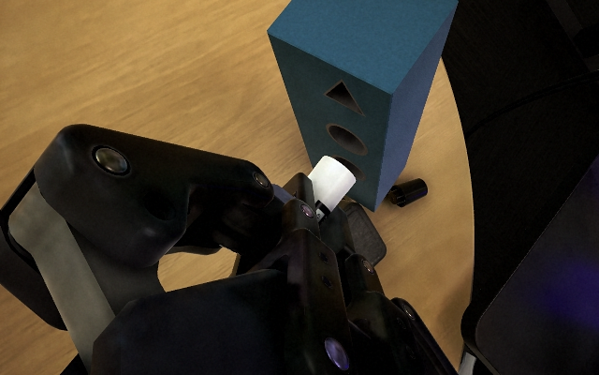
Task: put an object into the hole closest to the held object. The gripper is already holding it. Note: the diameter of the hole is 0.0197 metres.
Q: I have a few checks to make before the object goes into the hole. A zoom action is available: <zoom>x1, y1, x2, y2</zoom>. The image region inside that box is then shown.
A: <zoom>300, 120, 430, 250</zoom>
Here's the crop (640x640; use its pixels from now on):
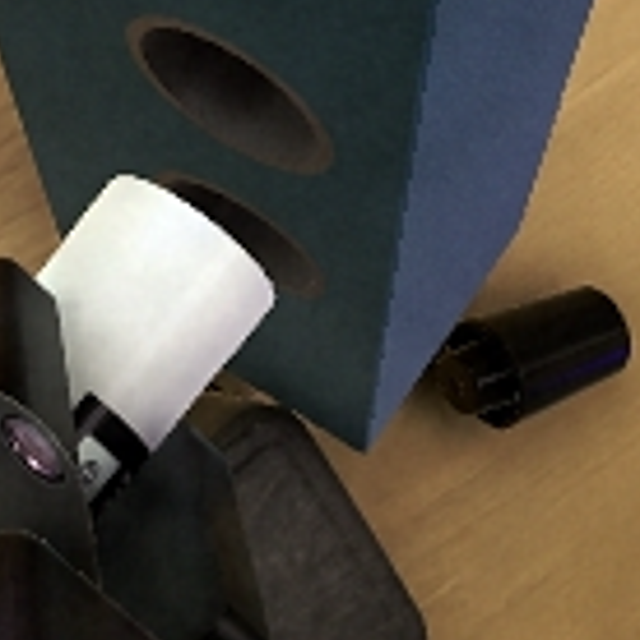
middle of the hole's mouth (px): (228, 97)
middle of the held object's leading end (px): (195, 238)
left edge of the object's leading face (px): (115, 176)
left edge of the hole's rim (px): (141, 36)
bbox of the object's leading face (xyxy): [115, 172, 277, 302]
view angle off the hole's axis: 70°
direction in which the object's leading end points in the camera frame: [0.62, -0.77, 0.13]
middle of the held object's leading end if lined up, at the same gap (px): (141, 216)
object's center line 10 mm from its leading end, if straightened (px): (131, 326)

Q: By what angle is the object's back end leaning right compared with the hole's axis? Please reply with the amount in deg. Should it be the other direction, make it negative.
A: -3

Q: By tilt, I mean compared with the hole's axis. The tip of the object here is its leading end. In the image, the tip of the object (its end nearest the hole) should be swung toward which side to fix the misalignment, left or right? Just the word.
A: left

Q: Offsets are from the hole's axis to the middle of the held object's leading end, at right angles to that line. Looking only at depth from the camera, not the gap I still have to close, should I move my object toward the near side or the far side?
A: Toward the far side.

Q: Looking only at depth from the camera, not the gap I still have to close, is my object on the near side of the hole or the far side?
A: It's on the near side.

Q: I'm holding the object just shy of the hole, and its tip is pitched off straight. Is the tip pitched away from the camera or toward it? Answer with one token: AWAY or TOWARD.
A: TOWARD

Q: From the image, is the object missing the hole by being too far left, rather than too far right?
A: No

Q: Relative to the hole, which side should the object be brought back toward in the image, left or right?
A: Left
